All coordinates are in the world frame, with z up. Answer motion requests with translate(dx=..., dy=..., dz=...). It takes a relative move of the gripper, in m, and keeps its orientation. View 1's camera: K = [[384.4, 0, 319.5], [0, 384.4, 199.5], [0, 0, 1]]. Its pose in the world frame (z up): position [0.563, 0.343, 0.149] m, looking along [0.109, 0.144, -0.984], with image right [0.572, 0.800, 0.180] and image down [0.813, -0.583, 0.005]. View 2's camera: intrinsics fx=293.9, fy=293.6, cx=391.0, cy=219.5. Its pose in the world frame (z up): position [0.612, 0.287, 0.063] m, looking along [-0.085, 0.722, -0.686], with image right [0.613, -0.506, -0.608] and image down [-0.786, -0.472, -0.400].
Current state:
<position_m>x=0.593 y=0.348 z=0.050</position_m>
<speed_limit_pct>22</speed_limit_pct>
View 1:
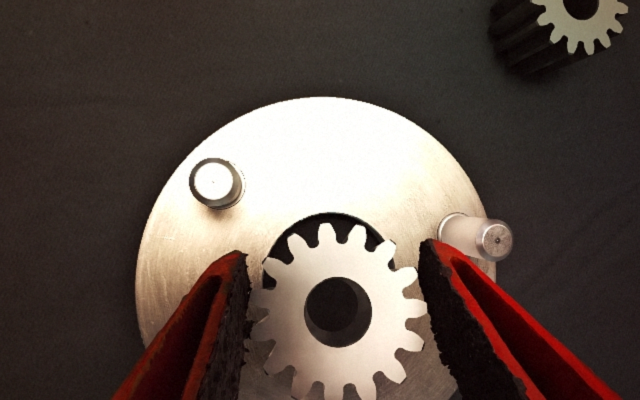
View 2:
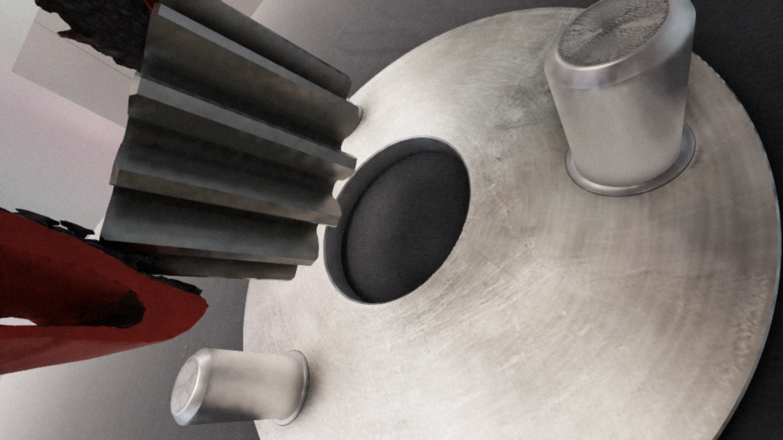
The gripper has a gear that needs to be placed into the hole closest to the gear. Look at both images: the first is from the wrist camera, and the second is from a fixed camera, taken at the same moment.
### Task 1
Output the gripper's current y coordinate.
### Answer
0.348
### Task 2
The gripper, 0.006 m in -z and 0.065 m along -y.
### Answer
translate(dx=0.000, dy=-0.065, dz=-0.006)
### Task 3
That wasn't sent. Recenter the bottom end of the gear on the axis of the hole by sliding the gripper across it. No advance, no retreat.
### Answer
translate(dx=0.003, dy=0.005, dz=0.000)
